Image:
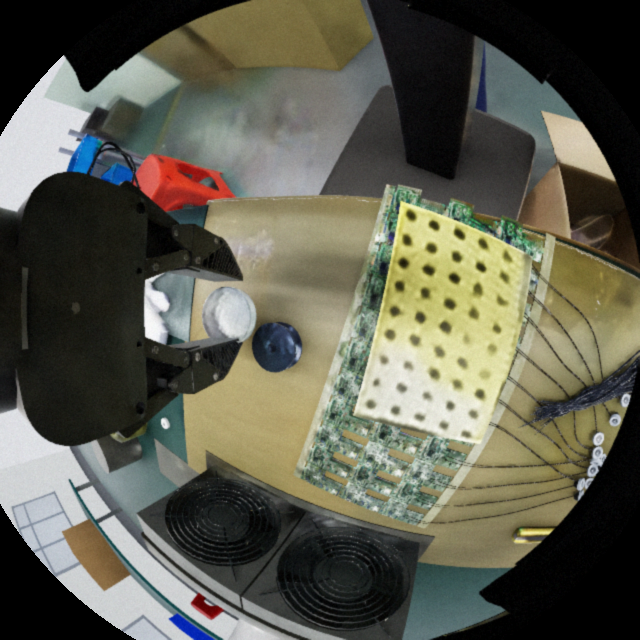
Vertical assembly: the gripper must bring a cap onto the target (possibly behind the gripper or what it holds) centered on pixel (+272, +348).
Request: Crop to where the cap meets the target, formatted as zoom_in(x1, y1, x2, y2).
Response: zoom_in(130, 200, 330, 400)
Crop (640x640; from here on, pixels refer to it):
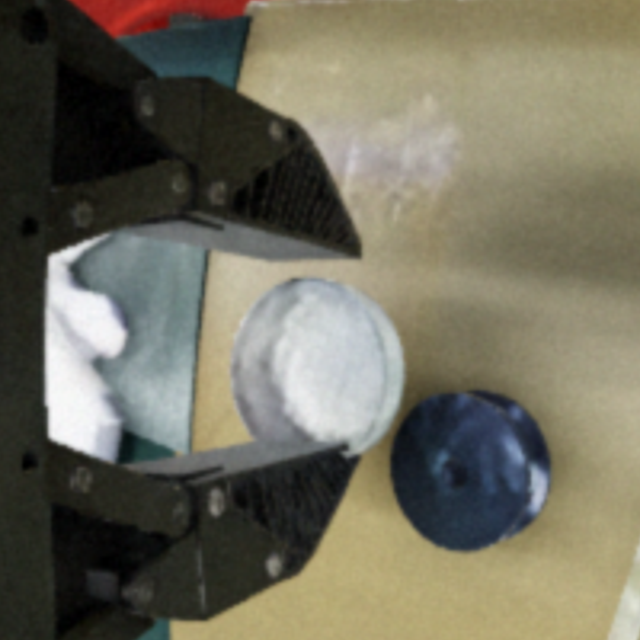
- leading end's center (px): [322, 372]
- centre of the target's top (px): [454, 473]
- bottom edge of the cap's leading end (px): [336, 464]
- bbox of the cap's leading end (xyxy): [249, 279, 404, 464]
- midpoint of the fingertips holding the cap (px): [321, 372]
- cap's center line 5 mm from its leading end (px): [311, 372]
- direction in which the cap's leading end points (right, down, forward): [0.20, -0.05, 0.98]
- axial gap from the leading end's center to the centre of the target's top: 16.7 mm
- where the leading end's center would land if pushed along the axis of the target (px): [363, 370]
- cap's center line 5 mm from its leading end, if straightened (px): [309, 372]

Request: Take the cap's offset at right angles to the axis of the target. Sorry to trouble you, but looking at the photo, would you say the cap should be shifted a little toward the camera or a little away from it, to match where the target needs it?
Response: toward

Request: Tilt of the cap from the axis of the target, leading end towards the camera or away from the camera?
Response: away

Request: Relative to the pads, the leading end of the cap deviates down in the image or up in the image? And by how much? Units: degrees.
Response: up, 1°

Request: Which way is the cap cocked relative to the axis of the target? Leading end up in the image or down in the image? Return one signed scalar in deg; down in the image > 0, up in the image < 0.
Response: -2
